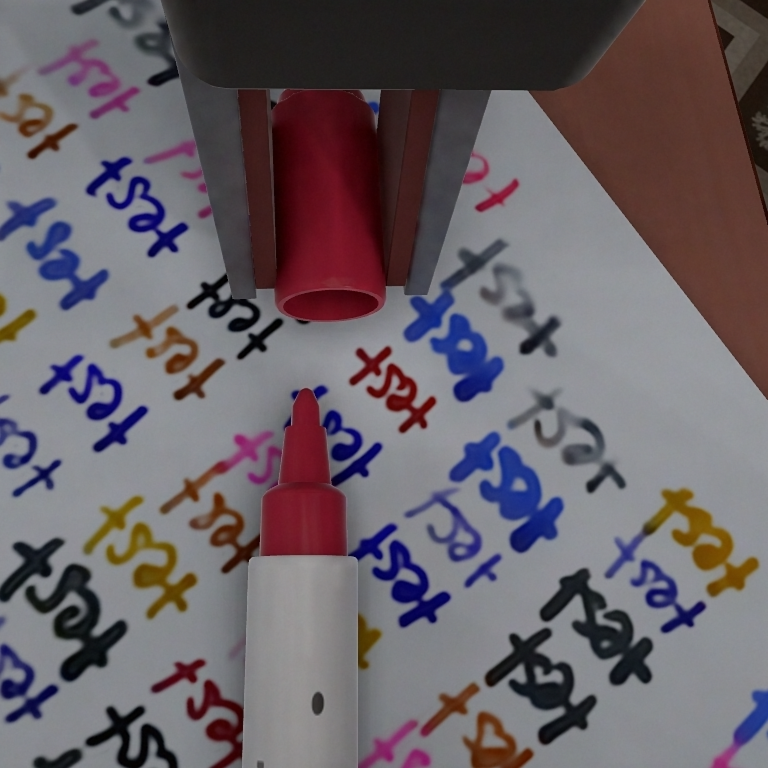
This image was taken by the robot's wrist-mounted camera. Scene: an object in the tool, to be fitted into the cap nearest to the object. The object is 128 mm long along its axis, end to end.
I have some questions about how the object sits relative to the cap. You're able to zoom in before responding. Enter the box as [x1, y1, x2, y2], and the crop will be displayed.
[160, 240, 470, 550]
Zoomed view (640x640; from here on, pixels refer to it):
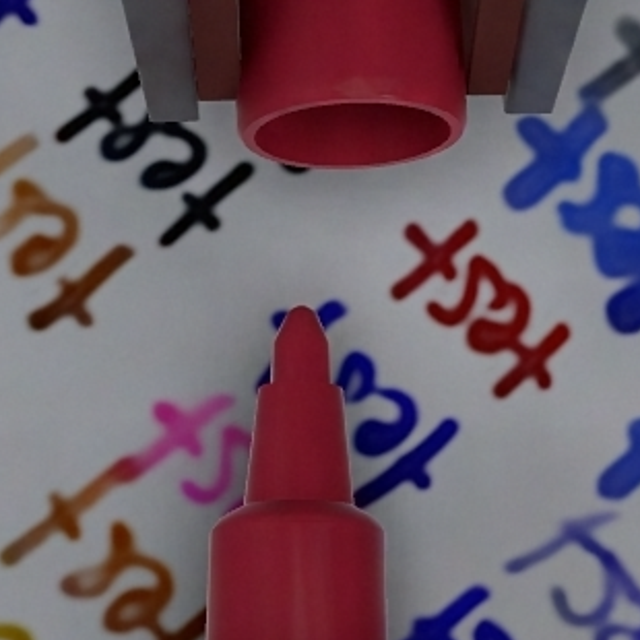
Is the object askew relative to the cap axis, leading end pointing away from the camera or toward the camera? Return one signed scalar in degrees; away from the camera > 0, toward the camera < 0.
1
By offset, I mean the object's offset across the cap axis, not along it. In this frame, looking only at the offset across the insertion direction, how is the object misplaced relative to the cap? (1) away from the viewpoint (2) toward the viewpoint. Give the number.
1
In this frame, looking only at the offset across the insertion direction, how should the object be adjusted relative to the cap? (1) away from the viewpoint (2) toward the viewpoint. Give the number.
2
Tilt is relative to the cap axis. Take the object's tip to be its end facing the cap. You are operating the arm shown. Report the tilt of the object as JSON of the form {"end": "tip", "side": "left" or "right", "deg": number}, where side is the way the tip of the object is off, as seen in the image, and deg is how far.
{"end": "tip", "side": "right", "deg": 3}
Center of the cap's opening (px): (353, 136)
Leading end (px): (302, 302)
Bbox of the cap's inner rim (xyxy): [254, 102, 451, 166]
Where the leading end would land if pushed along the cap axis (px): (297, 195)
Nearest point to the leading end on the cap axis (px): (358, 254)
